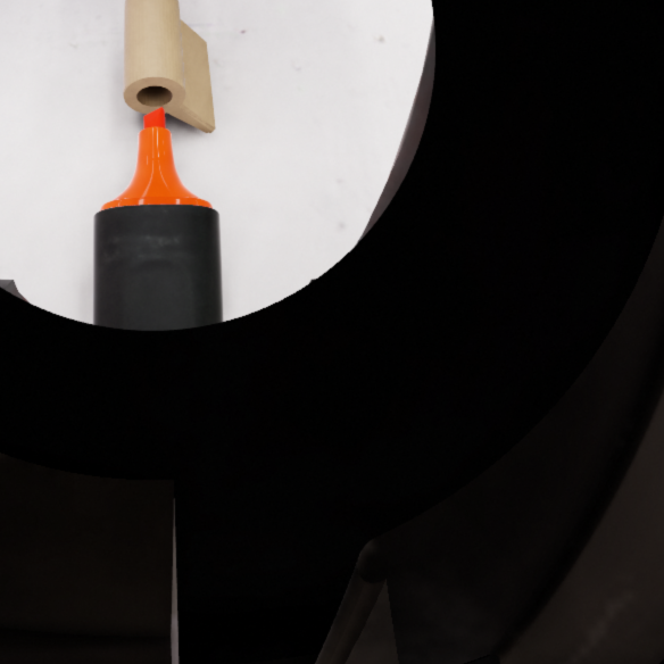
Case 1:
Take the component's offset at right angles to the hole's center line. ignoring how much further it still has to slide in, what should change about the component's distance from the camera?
make it farther

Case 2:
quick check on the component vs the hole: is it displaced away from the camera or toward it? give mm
toward the camera, 6 mm

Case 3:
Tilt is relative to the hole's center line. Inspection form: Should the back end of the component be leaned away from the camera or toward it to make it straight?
The back end should be leaned 6° toward the camera.
